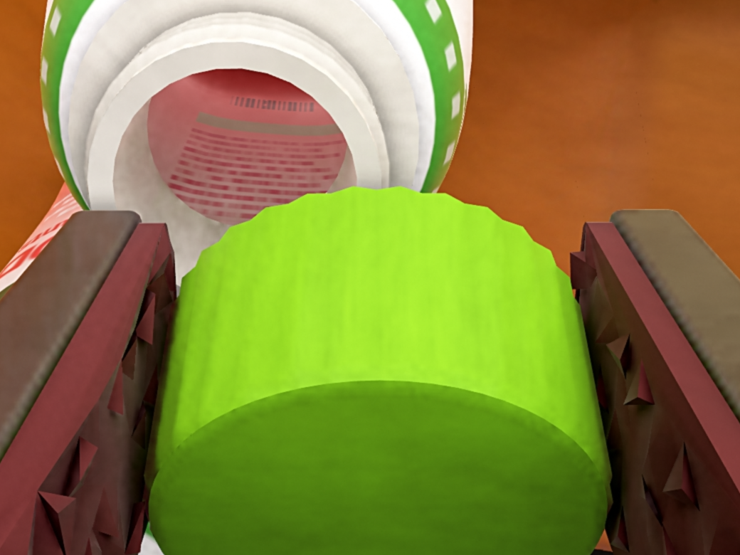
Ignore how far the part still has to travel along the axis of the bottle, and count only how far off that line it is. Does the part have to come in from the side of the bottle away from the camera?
Yes

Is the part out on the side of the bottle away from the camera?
Yes

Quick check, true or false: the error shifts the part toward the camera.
False

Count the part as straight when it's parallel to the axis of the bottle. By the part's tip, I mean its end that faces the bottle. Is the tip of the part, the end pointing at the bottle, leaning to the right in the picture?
Yes

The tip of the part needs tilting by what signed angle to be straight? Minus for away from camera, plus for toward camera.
-20.3°

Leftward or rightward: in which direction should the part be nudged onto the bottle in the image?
Leftward
